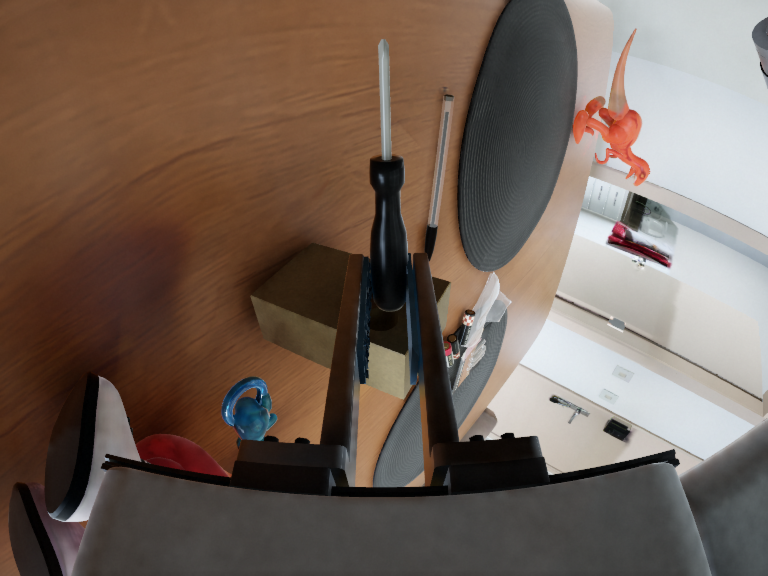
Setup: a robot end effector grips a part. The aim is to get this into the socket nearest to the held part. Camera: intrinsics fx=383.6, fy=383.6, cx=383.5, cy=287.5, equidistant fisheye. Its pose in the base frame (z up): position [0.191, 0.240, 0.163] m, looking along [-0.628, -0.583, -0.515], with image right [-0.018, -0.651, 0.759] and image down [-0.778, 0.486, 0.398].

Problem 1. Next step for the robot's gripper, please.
Tilt the part's rear end 3° toward the camera, pivoting on its leading end. Move the part 4.2 mm left and 2.2 mm away from the camera. Then slide it straight in.

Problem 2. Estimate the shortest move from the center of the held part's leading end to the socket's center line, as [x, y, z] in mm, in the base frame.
[0.0, 1.1, -4.6]

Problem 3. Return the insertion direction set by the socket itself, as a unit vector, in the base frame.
[-1.00, 0.00, 0.00]

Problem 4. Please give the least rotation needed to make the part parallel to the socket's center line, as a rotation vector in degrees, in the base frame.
[0, -2, 2]

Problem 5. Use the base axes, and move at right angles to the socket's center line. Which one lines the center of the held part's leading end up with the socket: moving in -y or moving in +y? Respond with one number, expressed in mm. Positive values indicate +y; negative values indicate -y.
+1.1
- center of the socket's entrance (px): (381, 318)
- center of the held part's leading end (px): (390, 305)
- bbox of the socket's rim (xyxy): [363, 307, 398, 331]
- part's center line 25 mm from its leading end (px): (389, 256)
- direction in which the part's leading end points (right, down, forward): [0.03, 0.81, 0.59]
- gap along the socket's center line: 10.2 mm
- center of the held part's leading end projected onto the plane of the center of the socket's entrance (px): (390, 321)
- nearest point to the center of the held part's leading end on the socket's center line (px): (380, 302)
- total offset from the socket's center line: 4.7 mm
